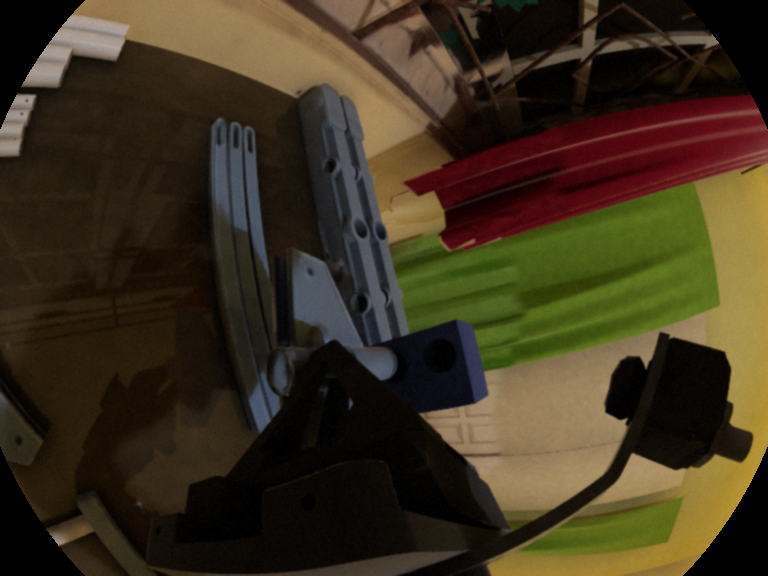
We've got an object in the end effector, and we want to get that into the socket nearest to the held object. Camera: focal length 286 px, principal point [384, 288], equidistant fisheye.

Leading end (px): [383, 363]
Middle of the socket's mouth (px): [392, 367]
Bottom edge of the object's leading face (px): [384, 379]
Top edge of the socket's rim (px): [392, 351]
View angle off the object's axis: 33 deg
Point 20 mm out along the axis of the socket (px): [377, 368]
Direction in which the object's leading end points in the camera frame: [0.54, 0.15, 0.83]
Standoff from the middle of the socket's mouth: 16.2 mm
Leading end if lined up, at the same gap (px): [380, 367]
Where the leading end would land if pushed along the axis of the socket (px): [395, 362]
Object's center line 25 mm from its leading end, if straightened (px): [361, 363]
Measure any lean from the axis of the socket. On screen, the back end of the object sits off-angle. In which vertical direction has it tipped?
Down
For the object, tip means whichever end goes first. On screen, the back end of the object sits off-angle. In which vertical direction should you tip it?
Up
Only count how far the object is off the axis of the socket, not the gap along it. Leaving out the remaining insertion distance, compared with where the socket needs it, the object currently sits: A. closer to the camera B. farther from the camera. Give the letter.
A
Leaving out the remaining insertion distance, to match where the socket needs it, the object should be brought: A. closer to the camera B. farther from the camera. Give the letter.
B
